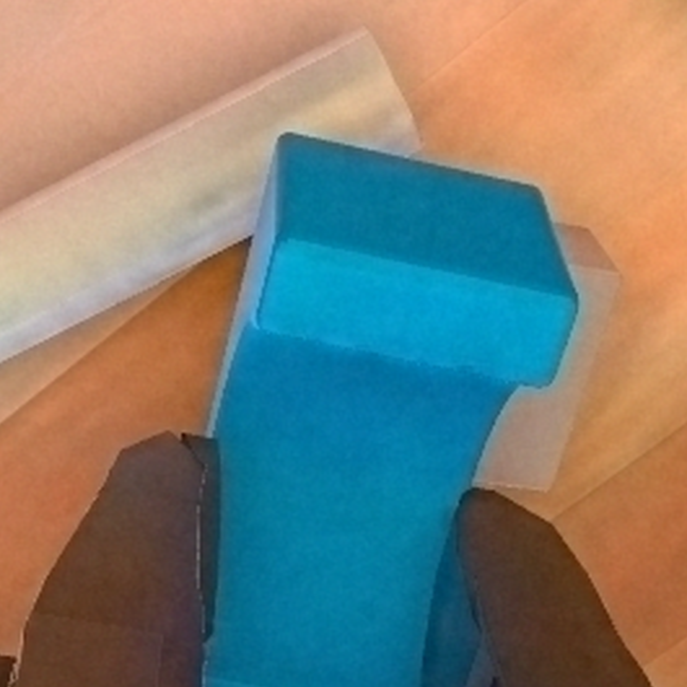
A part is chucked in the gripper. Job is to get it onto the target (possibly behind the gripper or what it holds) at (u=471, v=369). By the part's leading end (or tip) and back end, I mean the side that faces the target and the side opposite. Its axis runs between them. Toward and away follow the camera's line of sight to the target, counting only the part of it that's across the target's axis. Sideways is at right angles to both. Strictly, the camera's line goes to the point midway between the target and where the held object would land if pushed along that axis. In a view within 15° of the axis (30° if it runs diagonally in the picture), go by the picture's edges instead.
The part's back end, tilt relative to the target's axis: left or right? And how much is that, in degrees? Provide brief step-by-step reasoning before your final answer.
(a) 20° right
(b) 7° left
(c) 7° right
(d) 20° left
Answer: Leading end at (344, 399)
20 mm back along its center line: (349, 491)
If it were straight, that would be at (374, 490)
The difference has a component of 23.0 px left
At about 9.67 px/mm, that's 23.0 / 9.67 = 2.4 mm
Its back end leans asin(2.4 / 20) = 7° that way, so its leading end points right
So: b
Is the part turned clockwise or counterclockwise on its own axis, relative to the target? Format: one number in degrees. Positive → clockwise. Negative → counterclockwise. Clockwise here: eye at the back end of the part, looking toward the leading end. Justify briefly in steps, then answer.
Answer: Across its leading end, its midline runs from (219, 374) to (466, 424)
Matched to the target, that would run from (219, 375) to (467, 422)
So it's rolled about 1° clockwise
So: +1
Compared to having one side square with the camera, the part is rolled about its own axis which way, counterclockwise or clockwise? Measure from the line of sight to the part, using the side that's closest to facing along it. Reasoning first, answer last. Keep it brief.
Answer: Across its leading end, its midline runs from (219, 374) to (466, 424)
Square to the camera, that would run from (217, 407) to (471, 391)
So it's rolled about 17° clockwise
So: clockwise
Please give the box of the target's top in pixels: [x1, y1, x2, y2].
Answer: [320, 232, 626, 494]
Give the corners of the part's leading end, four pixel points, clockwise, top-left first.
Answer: (278, 124), (544, 182), (399, 633), (168, 589)
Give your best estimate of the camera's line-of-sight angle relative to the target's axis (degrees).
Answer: 30°
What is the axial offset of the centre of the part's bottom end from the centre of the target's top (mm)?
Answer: 3.1 mm
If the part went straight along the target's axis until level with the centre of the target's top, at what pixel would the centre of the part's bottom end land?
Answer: (339, 386)
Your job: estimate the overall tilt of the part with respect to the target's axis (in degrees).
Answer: 7°
